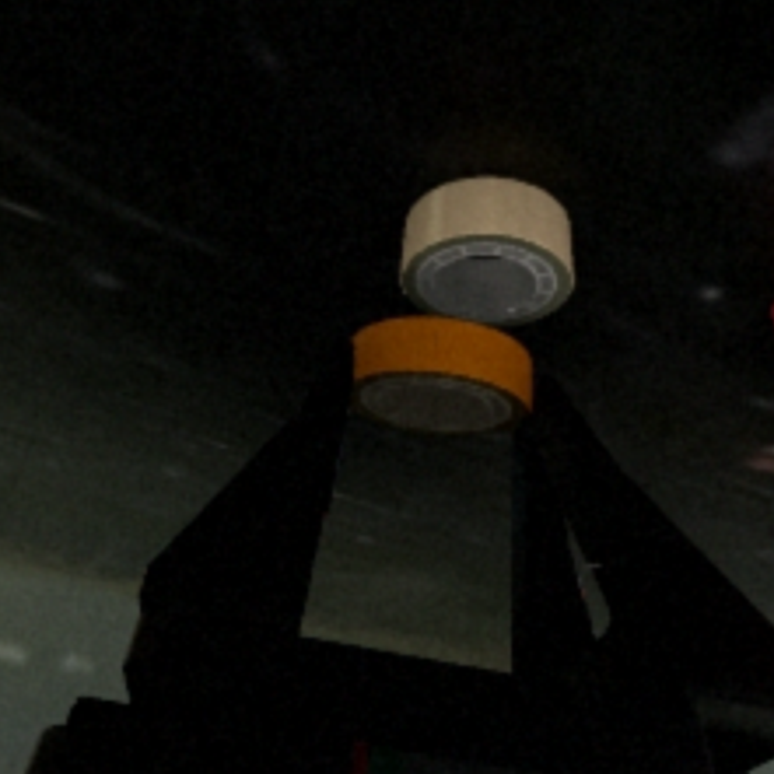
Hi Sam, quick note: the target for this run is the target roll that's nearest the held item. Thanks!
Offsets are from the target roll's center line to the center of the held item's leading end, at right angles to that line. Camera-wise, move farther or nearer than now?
Nearer
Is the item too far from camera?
Yes
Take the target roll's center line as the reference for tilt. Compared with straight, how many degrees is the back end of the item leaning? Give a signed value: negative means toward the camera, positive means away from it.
+5°
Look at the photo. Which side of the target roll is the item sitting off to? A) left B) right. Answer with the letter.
A
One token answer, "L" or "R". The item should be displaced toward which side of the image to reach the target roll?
R
